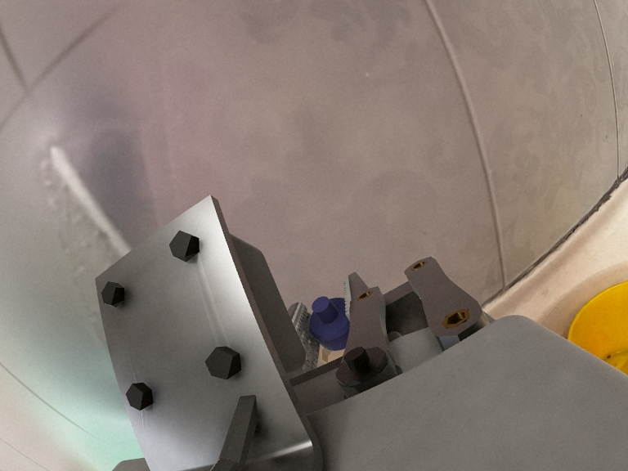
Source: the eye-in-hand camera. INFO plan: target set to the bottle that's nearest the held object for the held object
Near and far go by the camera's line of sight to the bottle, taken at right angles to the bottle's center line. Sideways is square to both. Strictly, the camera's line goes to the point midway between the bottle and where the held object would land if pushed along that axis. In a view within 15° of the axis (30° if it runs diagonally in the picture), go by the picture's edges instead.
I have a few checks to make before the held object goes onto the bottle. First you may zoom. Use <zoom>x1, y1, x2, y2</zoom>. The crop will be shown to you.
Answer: <zoom>280, 280, 400, 400</zoom>
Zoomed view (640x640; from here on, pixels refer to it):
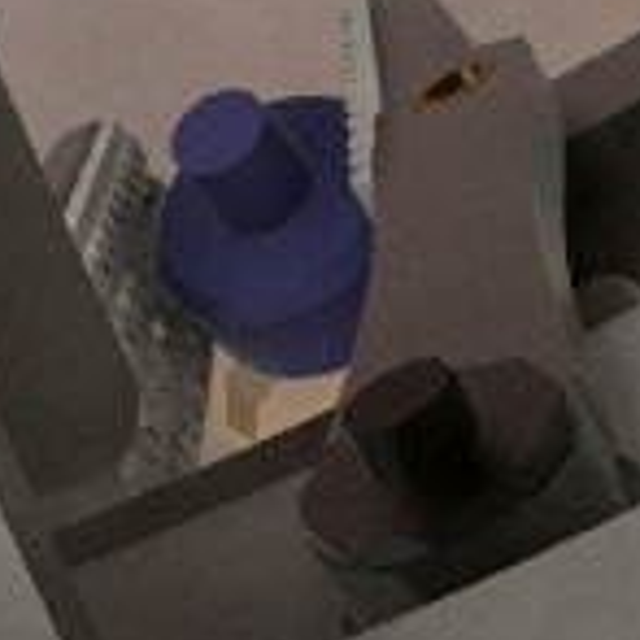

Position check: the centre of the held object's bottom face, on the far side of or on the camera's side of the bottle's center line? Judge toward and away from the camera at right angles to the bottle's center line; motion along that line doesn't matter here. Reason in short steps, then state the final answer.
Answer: Leading end at [323, 263], bottle at [299, 376]
Gap along the axis ≈ 8.5 mm
Pushed straight on, it lands at [359, 312]
Its miss has a component of 14.6 px away from the camera
Scale that way ≈ 7.41 px/mm
Offset = 14.6 / 7.41 = 2.0 mm
Final answer: Far side

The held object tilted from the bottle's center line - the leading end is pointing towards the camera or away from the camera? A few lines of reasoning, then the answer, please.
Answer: If it were straight, the held object would be seen about 46° from end-on
It's seen about 41° from end-on
Its tail end leans 46 - 41 = 5° towards the camera, so its leading end points away from the camera
Final answer: Away

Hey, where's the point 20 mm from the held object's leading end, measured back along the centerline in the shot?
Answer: [227, 144]

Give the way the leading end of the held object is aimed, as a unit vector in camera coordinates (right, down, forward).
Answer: [0.47, 0.71, 0.53]
